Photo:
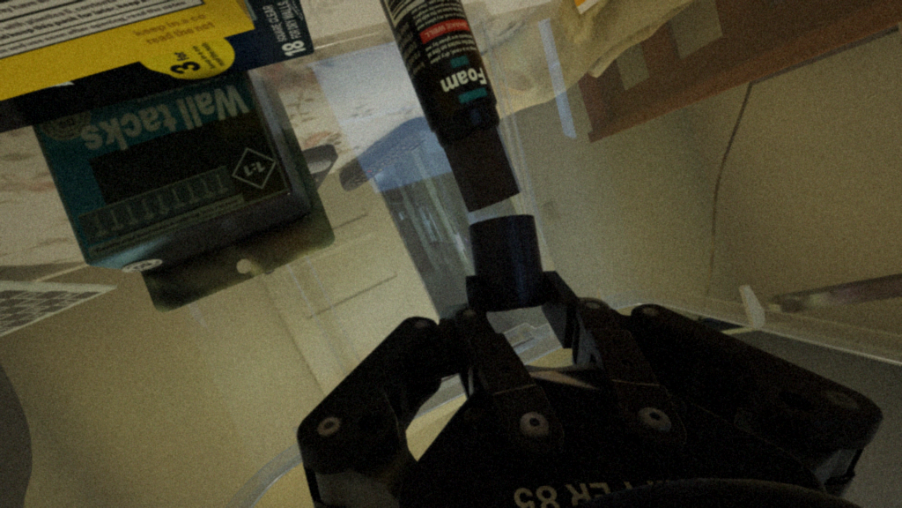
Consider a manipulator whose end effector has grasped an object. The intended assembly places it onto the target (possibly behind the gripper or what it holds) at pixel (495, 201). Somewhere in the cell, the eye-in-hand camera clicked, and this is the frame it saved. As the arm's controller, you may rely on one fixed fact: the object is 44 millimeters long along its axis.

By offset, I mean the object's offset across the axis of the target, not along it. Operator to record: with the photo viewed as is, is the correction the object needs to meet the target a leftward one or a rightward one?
Rightward

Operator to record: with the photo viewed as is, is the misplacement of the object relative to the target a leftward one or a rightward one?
Leftward

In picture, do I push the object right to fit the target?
Yes

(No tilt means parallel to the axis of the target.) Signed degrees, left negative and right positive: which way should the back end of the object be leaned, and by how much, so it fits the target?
+11.7°

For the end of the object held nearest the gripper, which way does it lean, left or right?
left

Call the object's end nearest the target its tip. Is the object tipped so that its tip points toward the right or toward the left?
Its tip points toward the right.

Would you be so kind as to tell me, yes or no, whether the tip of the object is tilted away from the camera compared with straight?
Yes

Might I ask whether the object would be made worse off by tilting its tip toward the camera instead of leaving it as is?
No

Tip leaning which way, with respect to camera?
Away from the camera.
